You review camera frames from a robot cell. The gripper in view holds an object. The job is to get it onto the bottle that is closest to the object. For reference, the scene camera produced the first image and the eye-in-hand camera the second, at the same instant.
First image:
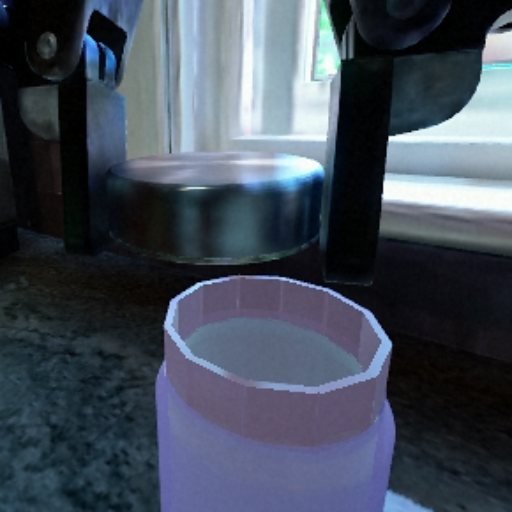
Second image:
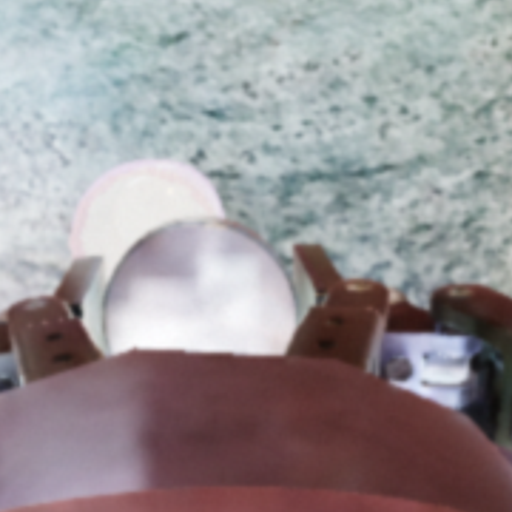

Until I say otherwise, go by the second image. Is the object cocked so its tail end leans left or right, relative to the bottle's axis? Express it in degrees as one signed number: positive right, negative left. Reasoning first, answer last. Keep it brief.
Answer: Leading end at (201, 308)
10 mm back along its center line: (200, 317)
If it were straight, that would be at (200, 317)
The difference has a component of 0.2 px left
At about 4.43 px/mm, that's 0.2 / 4.43 = 0.0 mm
Its tail end leans asin(0.0 / 10) = 0° that way
So: 0

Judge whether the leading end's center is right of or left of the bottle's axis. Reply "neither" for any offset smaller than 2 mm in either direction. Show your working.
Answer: Leading end at (201, 308), bottle at (144, 245)
Gap along the axis ≈ 12.7 mm
Pushed straight on, it lands at (201, 299)
Its miss has a component of 57.4 px right
Scale that way ≈ 3.94 px/mm
Offset = 57.4 / 3.94 = 14.6 mm
So: Right

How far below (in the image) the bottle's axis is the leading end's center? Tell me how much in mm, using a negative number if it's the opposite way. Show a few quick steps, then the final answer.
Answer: Leading end at (201, 308), bottle at (144, 245)
Gap along the axis ≈ 12.7 mm
Pushed straight on, it lands at (201, 299)
Its miss has a component of 53.9 px down in the image
Scale that way ≈ 3.9 px/mm
Offset = 53.9 / 3.9 = 13.8 mm
So: 13.8

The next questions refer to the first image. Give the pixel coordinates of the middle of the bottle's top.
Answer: (267, 319)

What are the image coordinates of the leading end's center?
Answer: (209, 225)

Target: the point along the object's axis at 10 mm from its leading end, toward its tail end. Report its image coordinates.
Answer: (209, 181)

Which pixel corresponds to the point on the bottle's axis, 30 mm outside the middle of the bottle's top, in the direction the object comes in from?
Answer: (275, 157)

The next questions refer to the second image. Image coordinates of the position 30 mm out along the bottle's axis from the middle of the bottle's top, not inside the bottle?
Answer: (132, 260)

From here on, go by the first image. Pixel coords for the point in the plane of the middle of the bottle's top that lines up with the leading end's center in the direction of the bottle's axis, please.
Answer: (209, 277)
